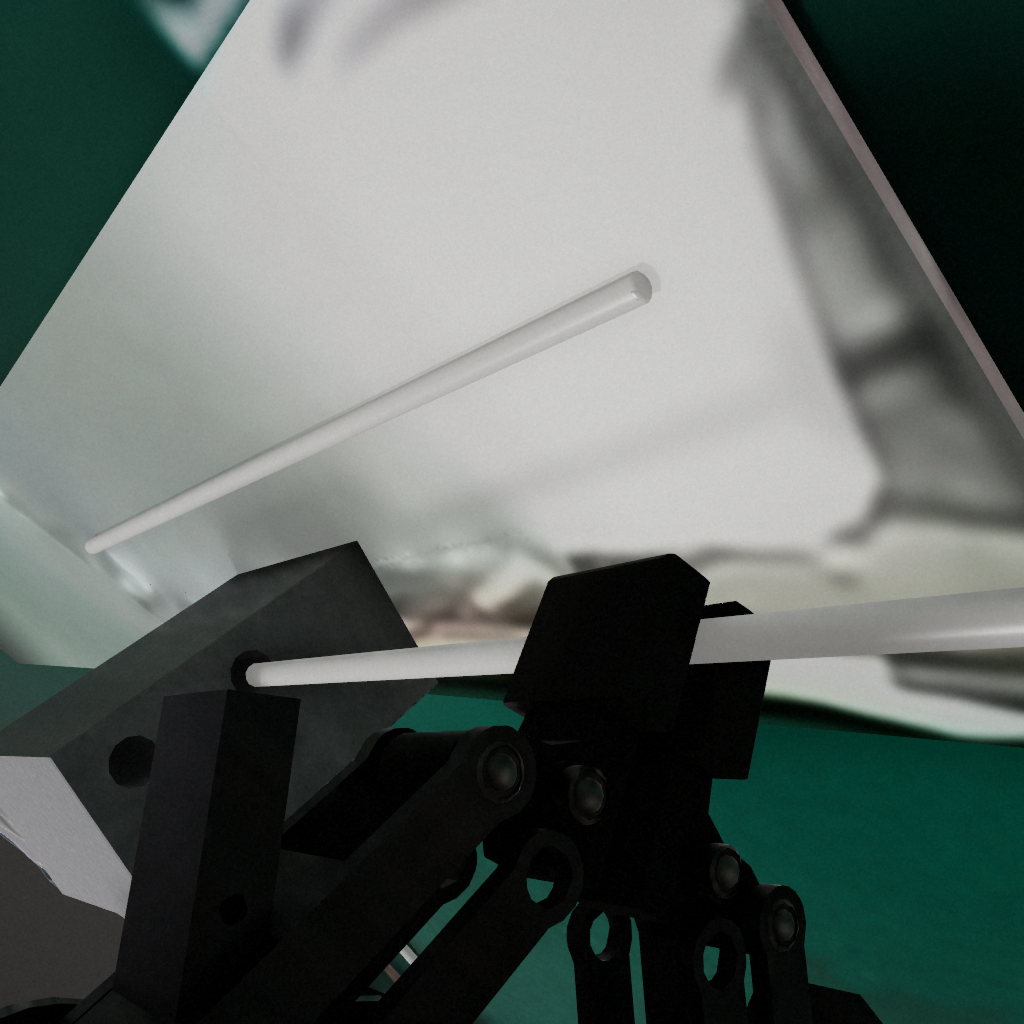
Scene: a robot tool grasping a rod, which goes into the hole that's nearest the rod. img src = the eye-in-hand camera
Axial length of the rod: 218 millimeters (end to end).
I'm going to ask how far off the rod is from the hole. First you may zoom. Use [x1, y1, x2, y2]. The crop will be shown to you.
[200, 620, 320, 740]
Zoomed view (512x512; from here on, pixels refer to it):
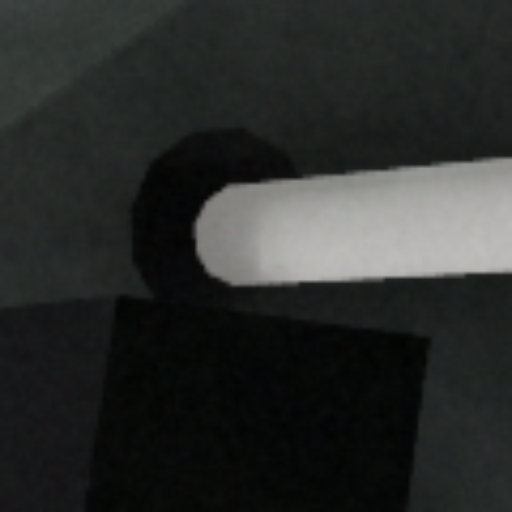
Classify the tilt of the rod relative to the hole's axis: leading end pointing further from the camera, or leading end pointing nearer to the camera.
Further
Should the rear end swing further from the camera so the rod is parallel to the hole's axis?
Yes
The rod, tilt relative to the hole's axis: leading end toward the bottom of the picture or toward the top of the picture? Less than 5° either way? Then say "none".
none
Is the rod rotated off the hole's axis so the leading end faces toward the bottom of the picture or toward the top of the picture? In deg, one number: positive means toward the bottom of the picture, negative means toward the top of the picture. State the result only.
-1
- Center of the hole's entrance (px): (223,227)
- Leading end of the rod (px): (237,234)
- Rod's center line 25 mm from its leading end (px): (479,216)
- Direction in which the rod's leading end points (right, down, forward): [-0.61, 0.16, 0.78]
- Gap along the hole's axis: 1.6 mm
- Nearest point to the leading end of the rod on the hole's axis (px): (239,225)
